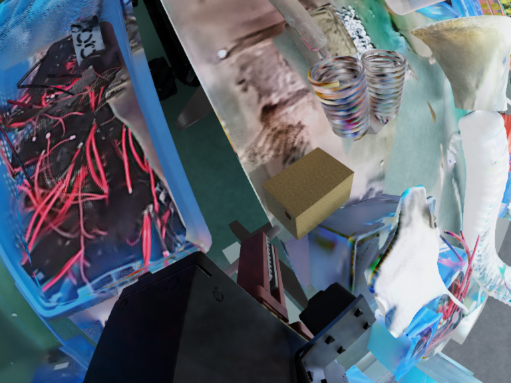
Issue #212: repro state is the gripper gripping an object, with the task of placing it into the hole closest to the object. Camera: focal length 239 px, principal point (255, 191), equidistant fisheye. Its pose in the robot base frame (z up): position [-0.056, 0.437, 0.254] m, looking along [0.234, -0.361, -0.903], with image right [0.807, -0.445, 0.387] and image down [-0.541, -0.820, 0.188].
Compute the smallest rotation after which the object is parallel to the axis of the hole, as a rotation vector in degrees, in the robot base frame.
[0, 2, -9]
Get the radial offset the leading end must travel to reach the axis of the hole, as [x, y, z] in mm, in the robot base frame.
[0.0, 4.6, 1.4]
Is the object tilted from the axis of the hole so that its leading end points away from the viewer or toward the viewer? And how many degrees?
toward, 7°
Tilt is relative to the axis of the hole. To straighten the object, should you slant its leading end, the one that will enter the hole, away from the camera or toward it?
away
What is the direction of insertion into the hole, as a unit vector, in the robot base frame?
[1.00, 0.00, 0.00]
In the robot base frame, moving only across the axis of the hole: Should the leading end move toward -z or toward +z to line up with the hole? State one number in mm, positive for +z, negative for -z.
1
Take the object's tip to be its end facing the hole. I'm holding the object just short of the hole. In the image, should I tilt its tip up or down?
Down
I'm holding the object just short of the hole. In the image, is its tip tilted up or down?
Up
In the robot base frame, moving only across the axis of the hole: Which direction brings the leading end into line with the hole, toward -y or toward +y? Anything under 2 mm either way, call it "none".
+y
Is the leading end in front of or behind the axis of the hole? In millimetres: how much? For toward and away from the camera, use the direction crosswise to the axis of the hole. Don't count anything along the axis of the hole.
Unclear from this view: probably between 4 mm in front and 8 mm behind. I'd look again from closer, or from another side.
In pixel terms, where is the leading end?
(279, 226)
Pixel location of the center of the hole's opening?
(287, 215)
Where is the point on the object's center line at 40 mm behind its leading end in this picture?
(239, 262)
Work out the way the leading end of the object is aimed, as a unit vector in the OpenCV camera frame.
[0.74, -0.66, 0.14]
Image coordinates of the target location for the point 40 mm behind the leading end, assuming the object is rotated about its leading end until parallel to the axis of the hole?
(235, 258)
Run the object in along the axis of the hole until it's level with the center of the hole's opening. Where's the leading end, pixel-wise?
(289, 219)
